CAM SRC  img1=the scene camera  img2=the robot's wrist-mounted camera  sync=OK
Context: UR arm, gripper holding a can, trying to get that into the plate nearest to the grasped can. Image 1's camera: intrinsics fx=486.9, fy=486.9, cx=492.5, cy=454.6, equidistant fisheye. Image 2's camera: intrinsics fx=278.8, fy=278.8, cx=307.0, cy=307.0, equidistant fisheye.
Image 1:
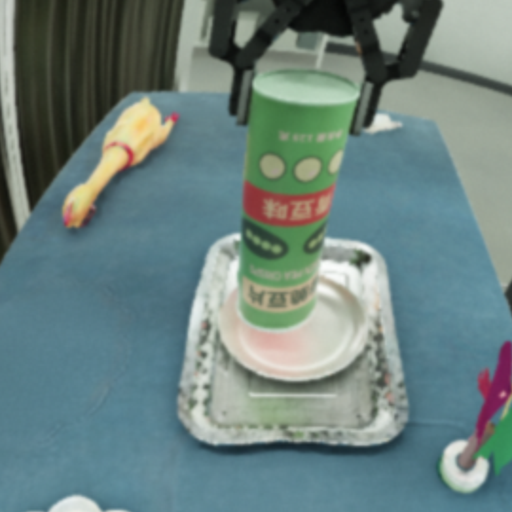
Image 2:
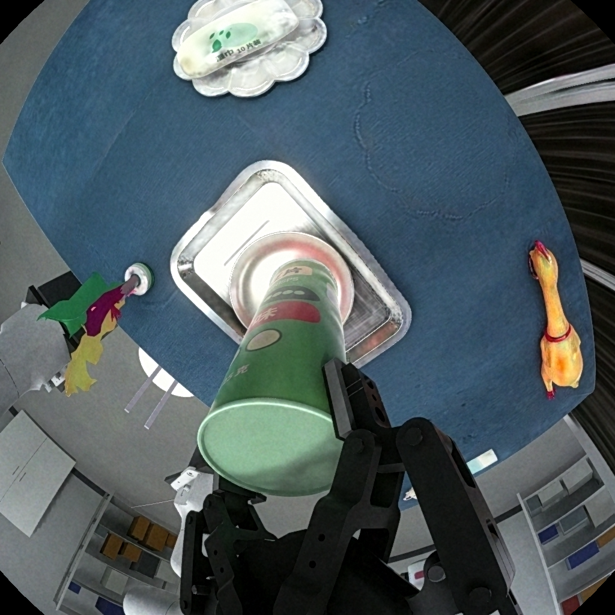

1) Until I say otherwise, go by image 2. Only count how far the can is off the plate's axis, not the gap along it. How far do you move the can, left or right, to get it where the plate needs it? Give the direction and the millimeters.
13.0 mm left

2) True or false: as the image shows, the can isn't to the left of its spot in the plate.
True

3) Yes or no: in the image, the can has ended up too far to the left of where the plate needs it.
No

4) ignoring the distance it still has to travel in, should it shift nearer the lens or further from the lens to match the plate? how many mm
further from the lens, 12.8 mm
